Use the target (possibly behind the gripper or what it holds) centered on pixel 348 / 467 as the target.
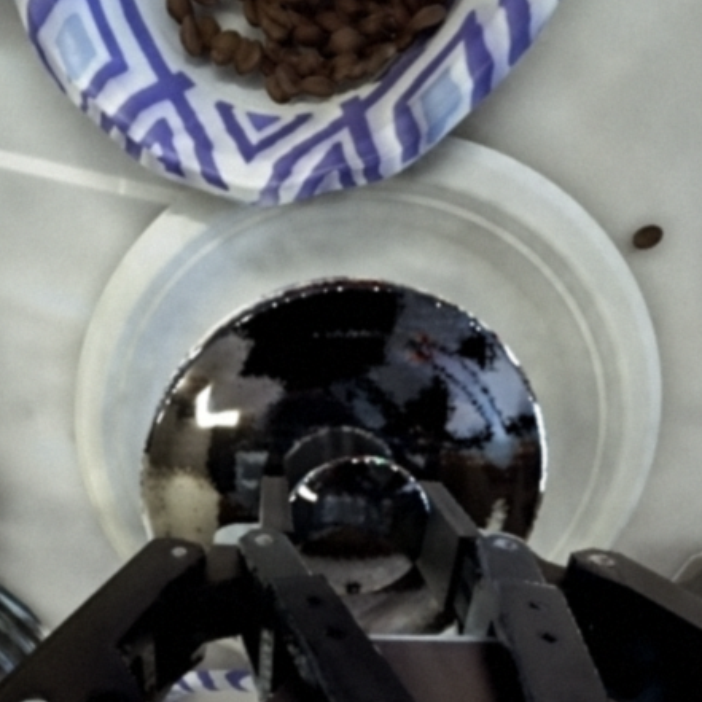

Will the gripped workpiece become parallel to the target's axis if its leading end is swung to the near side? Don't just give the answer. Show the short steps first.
Leading end at (334, 482)
30 mm back along its center line: (349, 516)
If it were straight, that would be at (332, 525)
The difference has a component of 8.2 px to the near side
At about 2.95 px/mm, that's 8.2 / 2.95 = 2.8 mm
Its back end leans asin(2.8 / 30) = 5° that way, so its leading end points to the far side
Final answer: yes
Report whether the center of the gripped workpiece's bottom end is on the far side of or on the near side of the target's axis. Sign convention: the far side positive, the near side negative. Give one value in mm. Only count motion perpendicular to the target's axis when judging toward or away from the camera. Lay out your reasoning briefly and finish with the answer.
Leading end at (334, 482), target at (348, 467)
Gap along the axis ≈ 33.5 mm
Pushed straight in, it lands at (336, 446)
Its miss has a component of 21.5 px to the near side
Scale that way ≈ 2.33 px/mm
Offset = 21.5 / 2.33 = 9.2 mm
Final answer: -9.2
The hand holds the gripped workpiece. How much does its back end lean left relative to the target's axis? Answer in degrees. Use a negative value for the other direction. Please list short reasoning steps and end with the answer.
Leading end at (334, 482)
30 mm back along its center line: (349, 516)
If it were straight, that would be at (332, 525)
The difference has a component of 16.3 px right
At about 3.41 px/mm, that's 16.3 / 3.41 = 4.8 mm
Its back end leans asin(4.8 / 30) = 9° that way, so its leading end points left
Final answer: -9
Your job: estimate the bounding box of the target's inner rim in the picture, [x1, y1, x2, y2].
[113, 181, 617, 653]
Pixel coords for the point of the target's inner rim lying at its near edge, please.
(354, 177)
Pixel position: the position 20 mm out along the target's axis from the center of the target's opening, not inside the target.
(348, 489)
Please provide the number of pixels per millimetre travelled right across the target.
2.5
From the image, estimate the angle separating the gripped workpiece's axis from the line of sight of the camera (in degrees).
21
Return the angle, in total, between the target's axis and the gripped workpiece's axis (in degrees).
11
